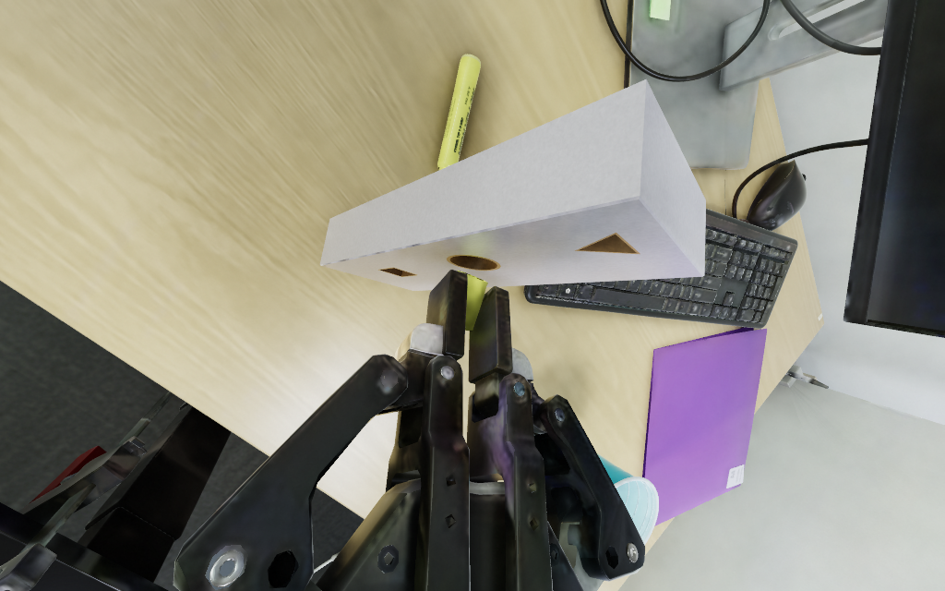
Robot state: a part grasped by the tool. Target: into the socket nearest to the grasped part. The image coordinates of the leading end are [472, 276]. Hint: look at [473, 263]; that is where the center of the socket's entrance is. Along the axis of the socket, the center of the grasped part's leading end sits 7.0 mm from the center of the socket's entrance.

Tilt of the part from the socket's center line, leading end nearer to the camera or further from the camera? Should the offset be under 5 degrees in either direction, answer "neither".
Nearer

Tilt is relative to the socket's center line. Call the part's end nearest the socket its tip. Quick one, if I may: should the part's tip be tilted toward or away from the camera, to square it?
Away

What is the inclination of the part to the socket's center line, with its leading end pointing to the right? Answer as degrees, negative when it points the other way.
14.0

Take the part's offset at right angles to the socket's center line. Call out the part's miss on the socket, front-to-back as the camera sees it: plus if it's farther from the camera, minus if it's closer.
-4.3 mm

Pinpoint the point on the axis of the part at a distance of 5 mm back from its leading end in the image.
[468, 286]

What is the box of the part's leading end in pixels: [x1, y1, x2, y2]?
[457, 269, 488, 282]

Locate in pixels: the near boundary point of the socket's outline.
[474, 256]

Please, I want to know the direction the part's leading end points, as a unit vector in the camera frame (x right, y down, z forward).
[0.37, -0.92, -0.10]

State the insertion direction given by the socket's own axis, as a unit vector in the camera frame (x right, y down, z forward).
[0.13, -0.98, 0.16]

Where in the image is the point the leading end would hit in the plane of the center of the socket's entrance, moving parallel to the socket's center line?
[475, 260]
